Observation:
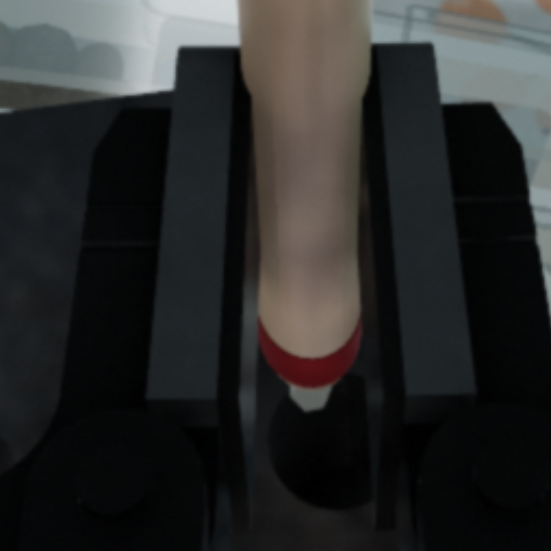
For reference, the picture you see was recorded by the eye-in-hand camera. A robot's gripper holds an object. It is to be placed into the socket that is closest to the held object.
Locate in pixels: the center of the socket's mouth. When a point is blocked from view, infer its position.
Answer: [337, 437]
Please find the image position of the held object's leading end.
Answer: [311, 386]
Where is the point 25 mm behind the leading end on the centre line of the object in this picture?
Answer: [309, 261]
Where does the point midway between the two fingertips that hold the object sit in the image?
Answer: [306, 169]
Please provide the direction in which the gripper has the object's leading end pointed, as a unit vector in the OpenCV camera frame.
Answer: [0.01, 0.66, 0.75]
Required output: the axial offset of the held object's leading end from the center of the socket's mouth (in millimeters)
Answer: 4
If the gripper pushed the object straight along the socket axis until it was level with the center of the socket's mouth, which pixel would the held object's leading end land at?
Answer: [313, 407]
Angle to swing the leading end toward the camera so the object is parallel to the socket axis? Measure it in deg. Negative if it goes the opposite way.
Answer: 11
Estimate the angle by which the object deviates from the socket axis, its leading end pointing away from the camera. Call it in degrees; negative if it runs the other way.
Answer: 11
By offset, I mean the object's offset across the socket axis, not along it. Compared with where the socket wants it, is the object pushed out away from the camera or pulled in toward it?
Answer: Pushed out
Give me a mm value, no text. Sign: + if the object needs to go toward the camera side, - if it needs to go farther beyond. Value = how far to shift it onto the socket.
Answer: 5
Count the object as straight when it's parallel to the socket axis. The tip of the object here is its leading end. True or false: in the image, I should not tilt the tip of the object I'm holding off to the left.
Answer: True
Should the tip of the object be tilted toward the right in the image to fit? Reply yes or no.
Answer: yes
